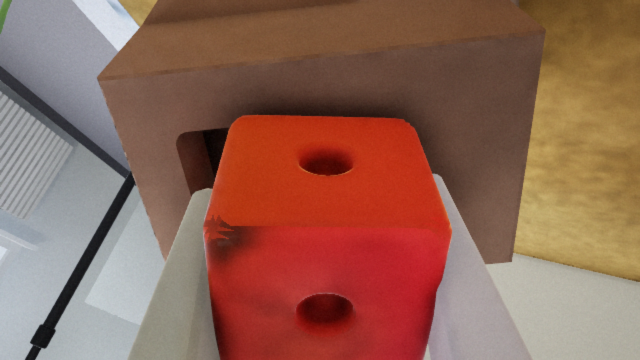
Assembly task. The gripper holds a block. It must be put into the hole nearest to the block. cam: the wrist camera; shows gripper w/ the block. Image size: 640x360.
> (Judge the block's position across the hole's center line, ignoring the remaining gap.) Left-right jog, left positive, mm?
9.7 mm
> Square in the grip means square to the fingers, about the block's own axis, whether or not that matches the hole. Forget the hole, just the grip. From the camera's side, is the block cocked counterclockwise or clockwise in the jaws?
clockwise
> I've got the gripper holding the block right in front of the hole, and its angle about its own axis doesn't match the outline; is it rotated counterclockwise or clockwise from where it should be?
It's rotated 8° clockwise from where it should be.
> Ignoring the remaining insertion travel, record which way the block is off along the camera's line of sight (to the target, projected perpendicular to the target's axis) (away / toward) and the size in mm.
Toward, 5.7 mm
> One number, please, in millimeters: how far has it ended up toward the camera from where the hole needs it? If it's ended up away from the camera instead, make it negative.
+5.7 mm
